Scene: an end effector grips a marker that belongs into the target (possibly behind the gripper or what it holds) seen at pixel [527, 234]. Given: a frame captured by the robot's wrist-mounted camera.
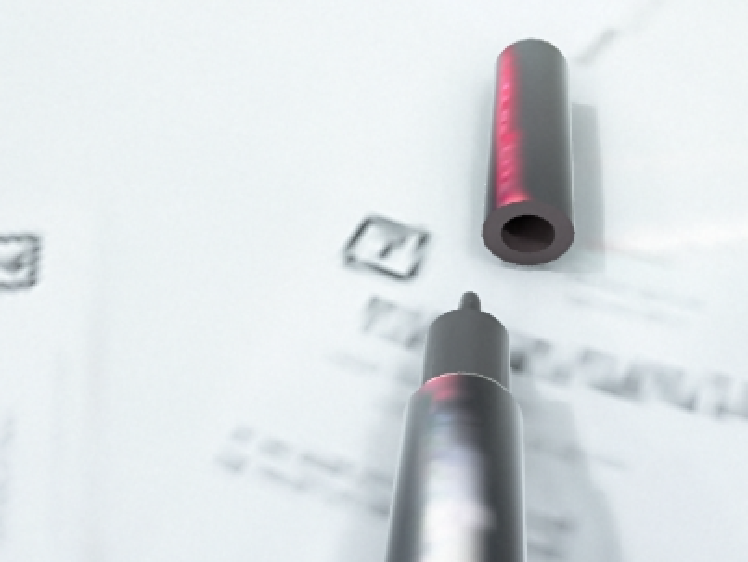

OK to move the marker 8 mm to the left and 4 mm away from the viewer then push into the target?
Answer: No. That move goes the wrong way. Swing the marker's rear end 19 deg away from the viewer, pivoting on its leading end. Move the marker 8 mm to the right and 4 mm away from the viewer. Then push it straight in.
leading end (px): (470, 298)
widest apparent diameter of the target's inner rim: 55 px
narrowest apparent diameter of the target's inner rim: 38 px
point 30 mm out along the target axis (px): (524, 381)
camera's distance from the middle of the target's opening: 16.0 cm
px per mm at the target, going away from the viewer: 4.2
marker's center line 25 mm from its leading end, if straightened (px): (458, 440)
